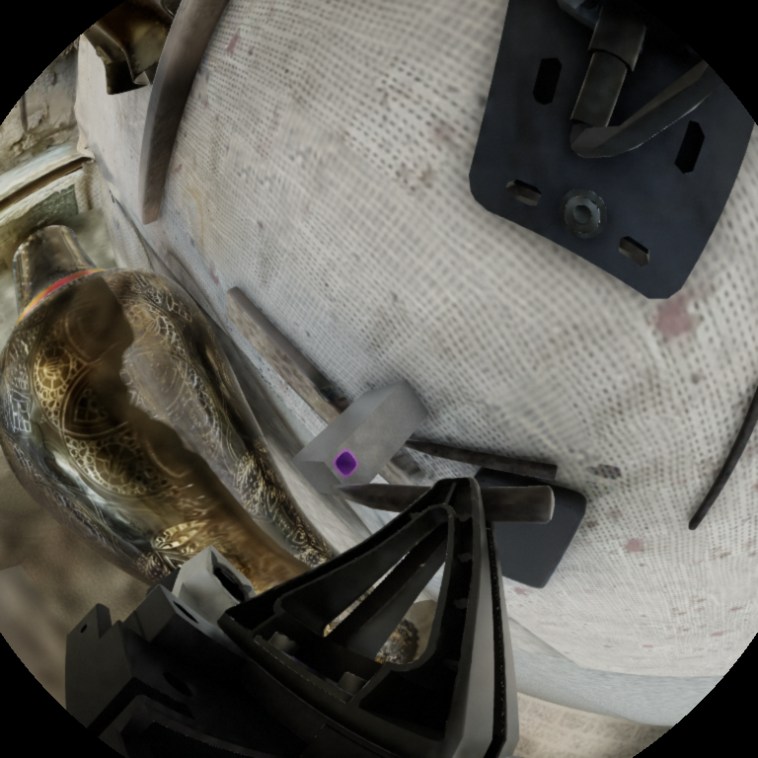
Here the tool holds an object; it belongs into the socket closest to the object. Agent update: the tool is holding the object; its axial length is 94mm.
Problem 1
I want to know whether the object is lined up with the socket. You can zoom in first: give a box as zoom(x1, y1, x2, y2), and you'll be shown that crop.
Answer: zoom(270, 400, 410, 540)
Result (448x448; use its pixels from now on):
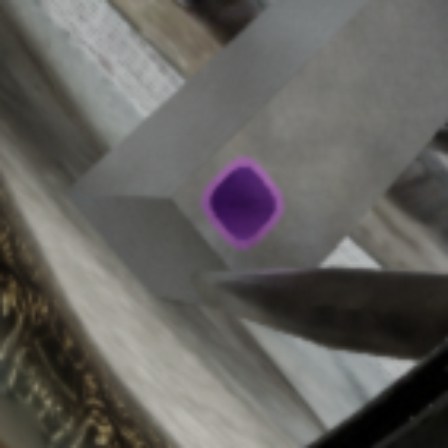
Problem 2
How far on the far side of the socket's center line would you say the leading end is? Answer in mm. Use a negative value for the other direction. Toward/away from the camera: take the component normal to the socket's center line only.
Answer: -6
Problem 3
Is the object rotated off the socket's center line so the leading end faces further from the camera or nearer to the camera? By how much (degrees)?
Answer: nearer, 10°
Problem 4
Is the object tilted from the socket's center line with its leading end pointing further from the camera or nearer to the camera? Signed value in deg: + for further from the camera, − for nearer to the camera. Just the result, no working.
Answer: -10
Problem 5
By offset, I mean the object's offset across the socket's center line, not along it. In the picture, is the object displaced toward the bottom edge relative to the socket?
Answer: Yes
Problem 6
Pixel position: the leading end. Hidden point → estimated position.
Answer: (204, 290)
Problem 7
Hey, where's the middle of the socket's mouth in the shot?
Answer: (243, 203)
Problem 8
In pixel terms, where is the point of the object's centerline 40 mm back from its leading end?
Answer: (418, 315)
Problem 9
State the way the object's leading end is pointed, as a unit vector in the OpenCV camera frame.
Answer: [-0.70, 0.18, 0.69]
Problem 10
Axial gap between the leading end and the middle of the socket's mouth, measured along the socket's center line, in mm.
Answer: 3 mm
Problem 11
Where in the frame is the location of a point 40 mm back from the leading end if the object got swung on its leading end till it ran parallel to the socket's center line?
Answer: (374, 320)
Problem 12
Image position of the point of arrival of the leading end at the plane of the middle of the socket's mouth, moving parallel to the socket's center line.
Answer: (196, 288)
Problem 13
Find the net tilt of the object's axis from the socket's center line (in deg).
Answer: 10°
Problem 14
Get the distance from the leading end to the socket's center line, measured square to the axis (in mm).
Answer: 15 mm
